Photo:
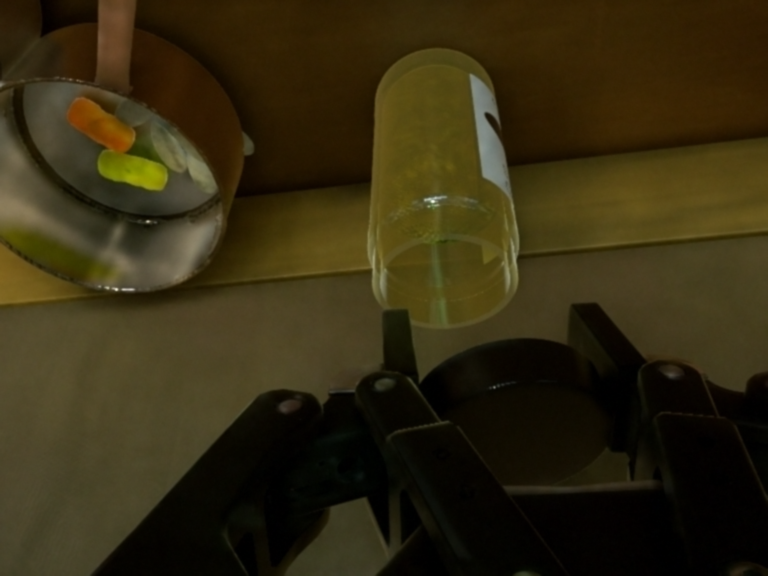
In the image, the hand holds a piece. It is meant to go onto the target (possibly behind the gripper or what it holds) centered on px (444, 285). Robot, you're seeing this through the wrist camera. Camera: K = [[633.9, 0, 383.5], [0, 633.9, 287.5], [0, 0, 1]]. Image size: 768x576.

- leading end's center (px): (504, 401)
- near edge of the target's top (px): (438, 233)
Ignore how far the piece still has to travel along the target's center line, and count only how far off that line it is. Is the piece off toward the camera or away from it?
away
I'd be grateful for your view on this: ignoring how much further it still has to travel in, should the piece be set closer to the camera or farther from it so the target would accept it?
closer
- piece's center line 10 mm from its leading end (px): (513, 437)
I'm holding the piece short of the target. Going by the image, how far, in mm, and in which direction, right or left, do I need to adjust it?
12.2 mm, left
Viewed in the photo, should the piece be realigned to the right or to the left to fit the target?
Left
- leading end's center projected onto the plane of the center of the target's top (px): (491, 292)
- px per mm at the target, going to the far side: 2.5
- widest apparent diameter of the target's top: 146 px
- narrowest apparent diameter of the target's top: 95 px
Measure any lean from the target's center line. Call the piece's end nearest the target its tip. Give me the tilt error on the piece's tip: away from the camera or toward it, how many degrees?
Away from the camera, 6°
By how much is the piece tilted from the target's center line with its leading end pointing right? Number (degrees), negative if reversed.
-6
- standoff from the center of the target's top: 33.4 mm
